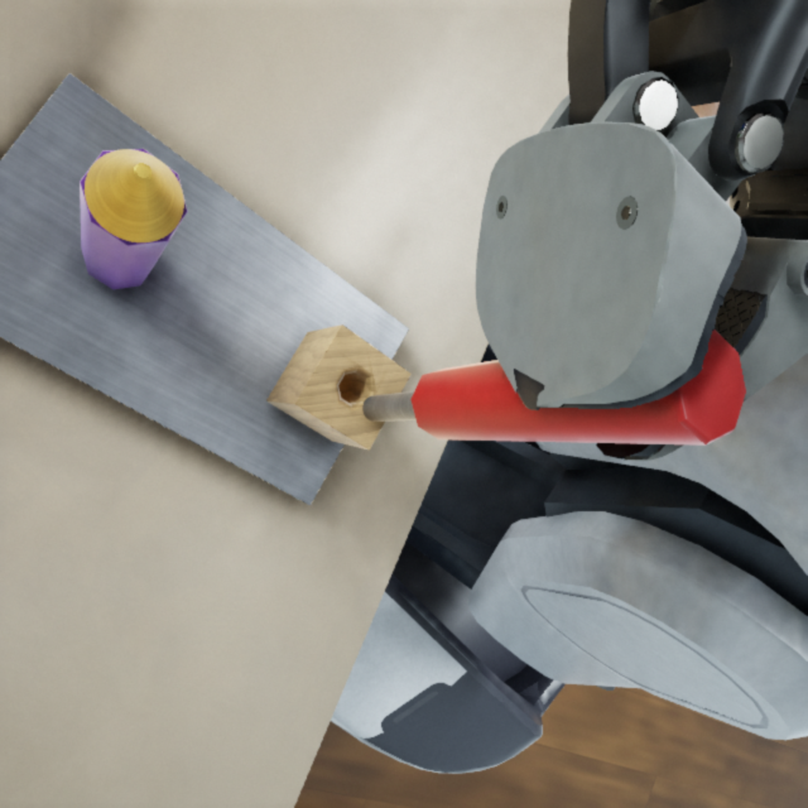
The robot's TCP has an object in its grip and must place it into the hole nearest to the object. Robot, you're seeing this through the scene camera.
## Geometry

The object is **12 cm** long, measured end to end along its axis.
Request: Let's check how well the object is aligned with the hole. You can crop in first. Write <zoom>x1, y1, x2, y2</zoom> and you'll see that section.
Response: <zoom>310, 330, 440, 460</zoom>
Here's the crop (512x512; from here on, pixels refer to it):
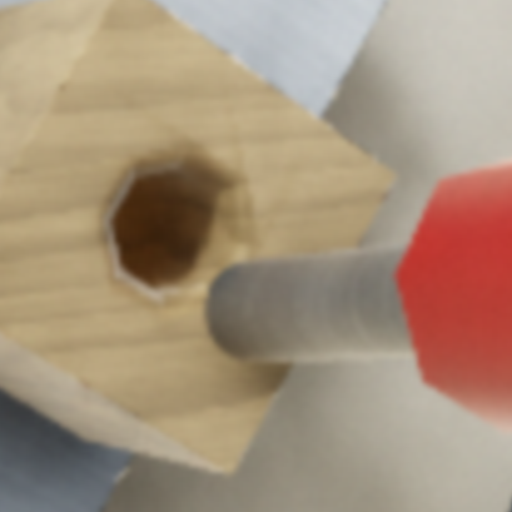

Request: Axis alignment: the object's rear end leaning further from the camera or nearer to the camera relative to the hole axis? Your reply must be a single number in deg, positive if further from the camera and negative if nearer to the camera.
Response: 2

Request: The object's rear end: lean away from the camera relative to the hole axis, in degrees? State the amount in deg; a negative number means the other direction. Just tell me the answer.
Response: 2

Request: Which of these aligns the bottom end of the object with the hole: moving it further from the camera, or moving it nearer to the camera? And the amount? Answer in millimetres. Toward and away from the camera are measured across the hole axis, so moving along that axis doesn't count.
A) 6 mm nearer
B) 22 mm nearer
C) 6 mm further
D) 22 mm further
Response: A

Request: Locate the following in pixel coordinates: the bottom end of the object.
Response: x=247, y=311

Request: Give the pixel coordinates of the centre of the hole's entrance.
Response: x=179, y=231

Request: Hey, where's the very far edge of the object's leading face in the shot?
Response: x=291, y=314

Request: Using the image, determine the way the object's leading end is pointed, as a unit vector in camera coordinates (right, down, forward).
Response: [-0.50, 0.04, 0.87]

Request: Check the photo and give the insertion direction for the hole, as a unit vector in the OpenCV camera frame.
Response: [-0.47, -0.03, 0.88]

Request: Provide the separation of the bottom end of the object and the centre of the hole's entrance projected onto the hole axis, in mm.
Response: 1 mm

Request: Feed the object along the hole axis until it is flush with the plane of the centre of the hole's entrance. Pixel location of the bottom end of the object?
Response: x=244, y=311
